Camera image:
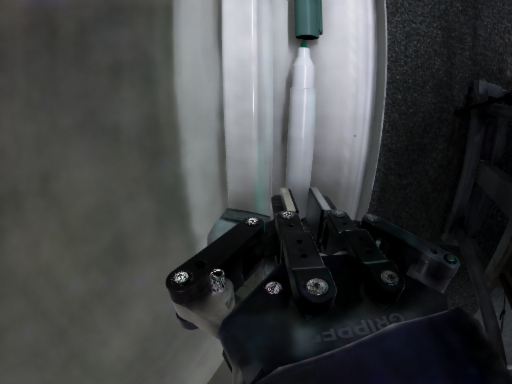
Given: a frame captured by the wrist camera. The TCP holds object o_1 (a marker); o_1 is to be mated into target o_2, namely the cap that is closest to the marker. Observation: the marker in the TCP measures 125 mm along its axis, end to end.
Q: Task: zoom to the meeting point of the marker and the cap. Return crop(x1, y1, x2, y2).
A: crop(250, 10, 350, 110)
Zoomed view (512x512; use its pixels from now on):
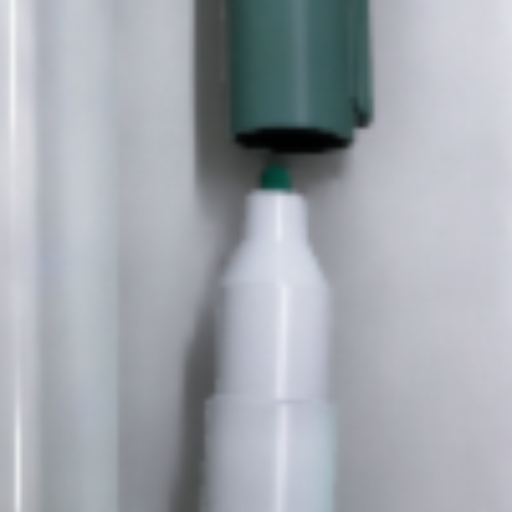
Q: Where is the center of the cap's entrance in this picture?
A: (290, 140)
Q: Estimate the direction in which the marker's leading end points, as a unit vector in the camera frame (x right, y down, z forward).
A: [0.00, -0.91, -0.41]
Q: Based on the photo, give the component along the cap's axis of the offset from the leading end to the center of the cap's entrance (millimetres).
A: 3.6 mm
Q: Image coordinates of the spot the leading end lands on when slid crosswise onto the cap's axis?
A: (291, 167)
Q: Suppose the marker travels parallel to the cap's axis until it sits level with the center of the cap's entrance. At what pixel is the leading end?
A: (274, 138)
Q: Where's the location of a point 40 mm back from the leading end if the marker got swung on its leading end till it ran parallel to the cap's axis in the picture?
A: (273, 482)
